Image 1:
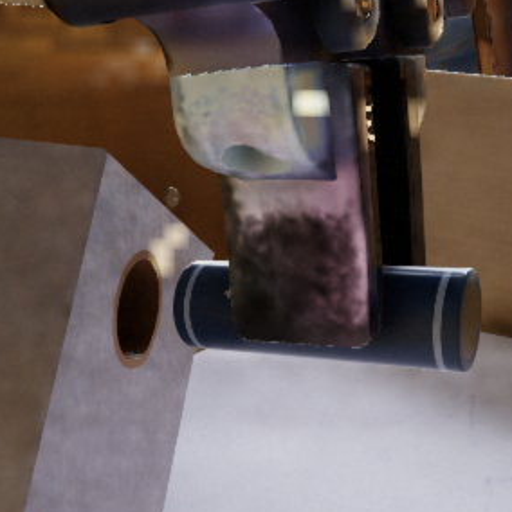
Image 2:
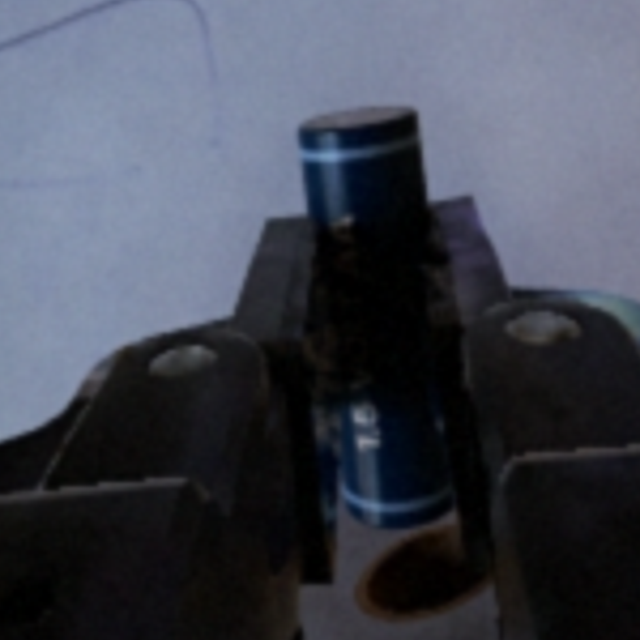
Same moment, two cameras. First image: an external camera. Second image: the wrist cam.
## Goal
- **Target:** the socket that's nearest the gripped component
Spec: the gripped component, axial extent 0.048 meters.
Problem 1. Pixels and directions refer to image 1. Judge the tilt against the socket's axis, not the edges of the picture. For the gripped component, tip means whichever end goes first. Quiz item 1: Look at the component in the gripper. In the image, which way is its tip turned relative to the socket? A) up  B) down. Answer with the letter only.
B
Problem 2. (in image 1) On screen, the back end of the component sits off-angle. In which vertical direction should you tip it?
Down
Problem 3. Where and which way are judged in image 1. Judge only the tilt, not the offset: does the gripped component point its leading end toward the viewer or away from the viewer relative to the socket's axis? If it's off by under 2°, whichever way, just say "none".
Away
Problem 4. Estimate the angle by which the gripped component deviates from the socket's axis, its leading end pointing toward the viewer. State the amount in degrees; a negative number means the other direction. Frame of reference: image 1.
-15
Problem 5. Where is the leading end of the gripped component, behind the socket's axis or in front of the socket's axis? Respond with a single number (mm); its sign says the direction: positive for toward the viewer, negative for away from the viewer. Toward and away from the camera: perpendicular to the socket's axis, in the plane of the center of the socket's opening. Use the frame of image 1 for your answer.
0.5
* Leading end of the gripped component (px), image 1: (191, 304)
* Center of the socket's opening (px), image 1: (139, 310)
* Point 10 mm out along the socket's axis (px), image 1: (195, 318)
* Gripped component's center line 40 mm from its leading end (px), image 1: (419, 319)
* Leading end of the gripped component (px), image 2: (402, 503)
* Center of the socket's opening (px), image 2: (431, 567)
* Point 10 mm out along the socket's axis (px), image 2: (402, 488)
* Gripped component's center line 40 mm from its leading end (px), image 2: (360, 182)
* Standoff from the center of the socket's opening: 9.2 mm
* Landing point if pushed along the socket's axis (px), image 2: (429, 578)
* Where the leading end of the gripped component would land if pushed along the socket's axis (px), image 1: (140, 297)
